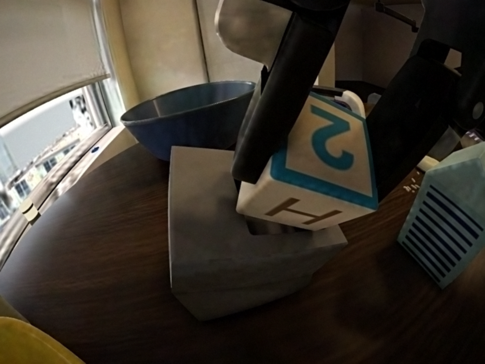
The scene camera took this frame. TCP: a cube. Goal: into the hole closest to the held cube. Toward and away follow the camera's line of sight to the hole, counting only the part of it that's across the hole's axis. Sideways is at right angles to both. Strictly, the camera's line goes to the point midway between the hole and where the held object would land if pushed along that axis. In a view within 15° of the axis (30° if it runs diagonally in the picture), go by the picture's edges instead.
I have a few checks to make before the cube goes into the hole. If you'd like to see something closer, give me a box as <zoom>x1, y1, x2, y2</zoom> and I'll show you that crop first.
<zoom>150, 70, 360, 280</zoom>
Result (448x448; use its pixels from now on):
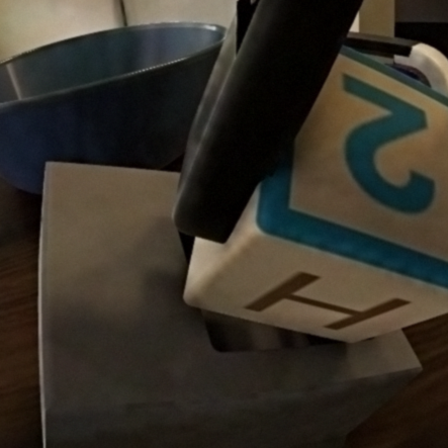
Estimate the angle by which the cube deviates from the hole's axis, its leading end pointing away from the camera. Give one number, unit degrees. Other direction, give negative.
24
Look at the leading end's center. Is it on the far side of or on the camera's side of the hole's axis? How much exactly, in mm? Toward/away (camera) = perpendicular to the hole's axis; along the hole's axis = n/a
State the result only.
1 mm to the camera's side
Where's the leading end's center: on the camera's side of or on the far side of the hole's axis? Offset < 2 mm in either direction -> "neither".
neither
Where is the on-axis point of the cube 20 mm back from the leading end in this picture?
(346, 187)
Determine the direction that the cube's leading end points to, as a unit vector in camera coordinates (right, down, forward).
[-0.25, 0.36, 0.90]
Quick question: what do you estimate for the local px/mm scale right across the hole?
5.4
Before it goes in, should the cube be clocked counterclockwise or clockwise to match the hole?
counterclockwise
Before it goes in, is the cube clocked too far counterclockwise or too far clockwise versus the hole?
clockwise
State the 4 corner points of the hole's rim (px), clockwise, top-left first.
(171, 208), (310, 219), (377, 338), (213, 352)
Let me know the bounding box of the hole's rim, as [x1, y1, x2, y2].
[171, 208, 377, 352]
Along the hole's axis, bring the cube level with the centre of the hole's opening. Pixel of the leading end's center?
(266, 272)
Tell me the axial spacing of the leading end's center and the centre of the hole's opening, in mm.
8
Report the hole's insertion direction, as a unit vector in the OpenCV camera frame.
[-0.28, 0.72, 0.63]
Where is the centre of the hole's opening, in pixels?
(273, 272)
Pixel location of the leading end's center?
(283, 240)
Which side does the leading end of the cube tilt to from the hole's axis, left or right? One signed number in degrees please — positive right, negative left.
-12
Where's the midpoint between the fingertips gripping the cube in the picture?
(326, 225)
